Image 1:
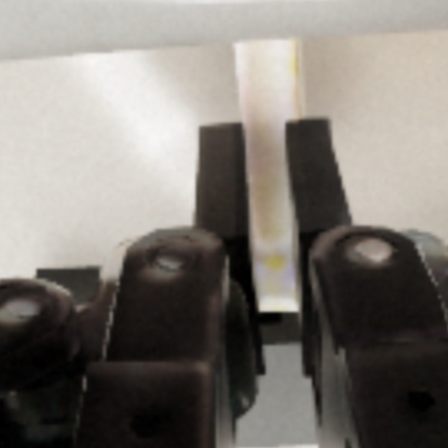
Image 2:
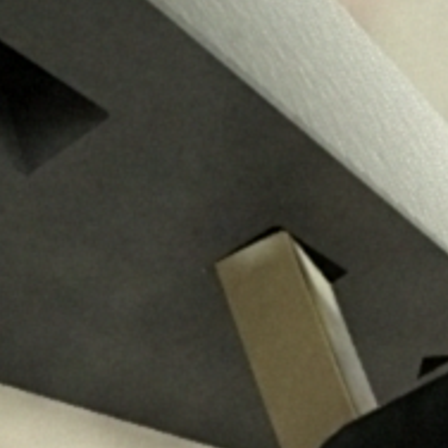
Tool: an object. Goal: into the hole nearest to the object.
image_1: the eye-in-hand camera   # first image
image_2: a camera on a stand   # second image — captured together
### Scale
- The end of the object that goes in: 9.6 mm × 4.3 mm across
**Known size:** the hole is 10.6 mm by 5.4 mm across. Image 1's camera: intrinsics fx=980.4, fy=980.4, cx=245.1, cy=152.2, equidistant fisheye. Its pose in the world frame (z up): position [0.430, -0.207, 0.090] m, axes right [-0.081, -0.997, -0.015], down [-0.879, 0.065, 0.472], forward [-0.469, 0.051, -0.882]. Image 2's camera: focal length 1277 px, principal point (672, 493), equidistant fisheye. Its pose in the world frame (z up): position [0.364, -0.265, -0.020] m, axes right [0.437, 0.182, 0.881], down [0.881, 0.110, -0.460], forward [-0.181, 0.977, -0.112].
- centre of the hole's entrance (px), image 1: (250, 315)
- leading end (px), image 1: (285, 306)
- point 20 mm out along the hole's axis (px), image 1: (240, 216)
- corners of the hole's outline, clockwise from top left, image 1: (219, 307), (281, 304), (281, 323), (218, 326)
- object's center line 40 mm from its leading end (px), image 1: (267, 85)
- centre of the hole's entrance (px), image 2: (279, 271)
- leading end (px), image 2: (273, 269)
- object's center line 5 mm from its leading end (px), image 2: (301, 344)
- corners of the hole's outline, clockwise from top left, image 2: (202, 270), (276, 223), (349, 272), (282, 313)
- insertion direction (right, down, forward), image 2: [-0.44, -0.88, 0.18]
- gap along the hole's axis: 3.0 mm
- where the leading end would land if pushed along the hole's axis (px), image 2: (257, 227)
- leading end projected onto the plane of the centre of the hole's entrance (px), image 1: (286, 320)
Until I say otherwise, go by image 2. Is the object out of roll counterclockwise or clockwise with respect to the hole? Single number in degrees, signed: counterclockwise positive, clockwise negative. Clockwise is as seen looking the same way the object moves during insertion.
-11
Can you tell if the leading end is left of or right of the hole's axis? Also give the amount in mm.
left, 0.3 mm
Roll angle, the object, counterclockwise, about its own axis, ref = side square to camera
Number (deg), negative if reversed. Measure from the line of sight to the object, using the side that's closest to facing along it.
+9
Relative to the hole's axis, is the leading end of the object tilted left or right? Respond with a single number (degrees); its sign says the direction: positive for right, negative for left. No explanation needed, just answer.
+1
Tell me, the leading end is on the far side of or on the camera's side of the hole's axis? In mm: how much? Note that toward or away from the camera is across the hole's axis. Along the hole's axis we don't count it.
camera's side, 6.4 mm
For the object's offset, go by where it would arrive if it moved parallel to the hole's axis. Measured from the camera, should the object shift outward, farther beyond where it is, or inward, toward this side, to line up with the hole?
Outward
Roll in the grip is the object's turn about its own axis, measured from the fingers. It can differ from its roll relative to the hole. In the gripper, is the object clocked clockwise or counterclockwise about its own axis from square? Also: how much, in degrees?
clockwise, 12 degrees
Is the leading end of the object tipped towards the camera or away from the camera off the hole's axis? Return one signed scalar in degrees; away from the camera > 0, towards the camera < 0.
-1
